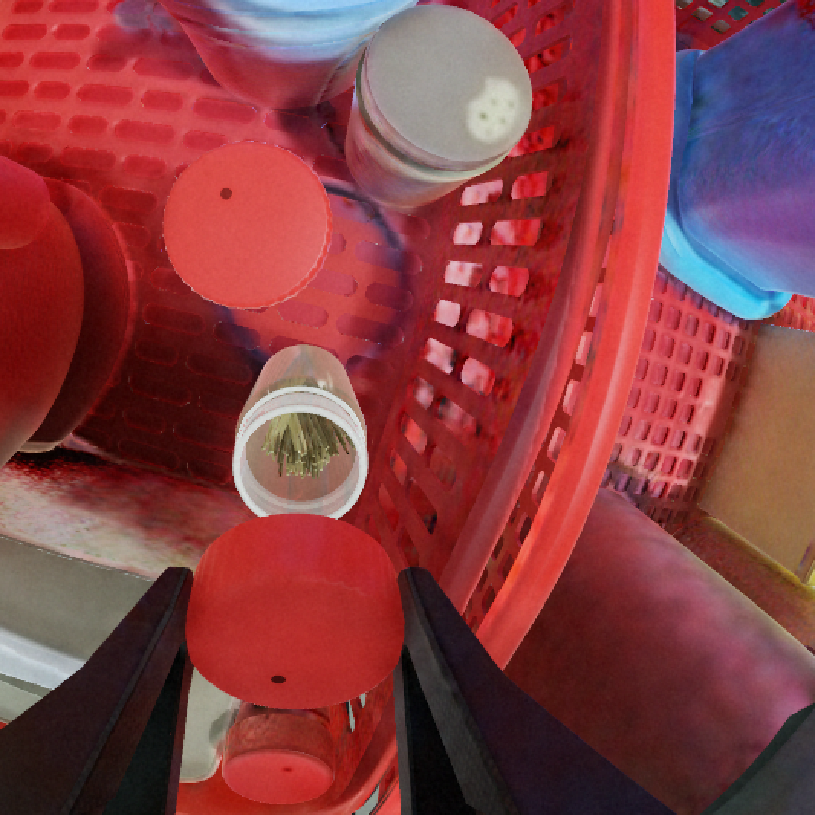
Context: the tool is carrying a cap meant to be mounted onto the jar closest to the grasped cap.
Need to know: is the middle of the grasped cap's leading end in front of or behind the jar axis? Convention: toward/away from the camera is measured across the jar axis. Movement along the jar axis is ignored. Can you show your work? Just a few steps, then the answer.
Leading end at [295, 594], jar at [299, 470]
Gap along the axis ≈ 32.0 mm
Pushed straight on, it lands at [298, 525]
Its miss has a component of 54.5 px away from the viewer
Scale that way ≈ 3.48 px/mm
Offset = 54.5 / 3.48 = 15.7 mm
So: behind
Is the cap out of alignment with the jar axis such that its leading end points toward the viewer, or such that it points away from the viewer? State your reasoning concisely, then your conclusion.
If it were straight, the cap would be seen about 35° from end-on
It's seen about 44° from end-on
Its back end leans 44 - 35 = 9° away from the viewer, so its leading end points toward the viewer
So: toward
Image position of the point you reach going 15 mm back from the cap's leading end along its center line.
[294, 647]
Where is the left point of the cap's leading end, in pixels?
[193, 588]
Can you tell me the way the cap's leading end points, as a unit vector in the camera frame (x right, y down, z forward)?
[0.04, -0.34, 0.94]
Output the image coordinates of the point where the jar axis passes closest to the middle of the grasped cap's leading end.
[296, 529]
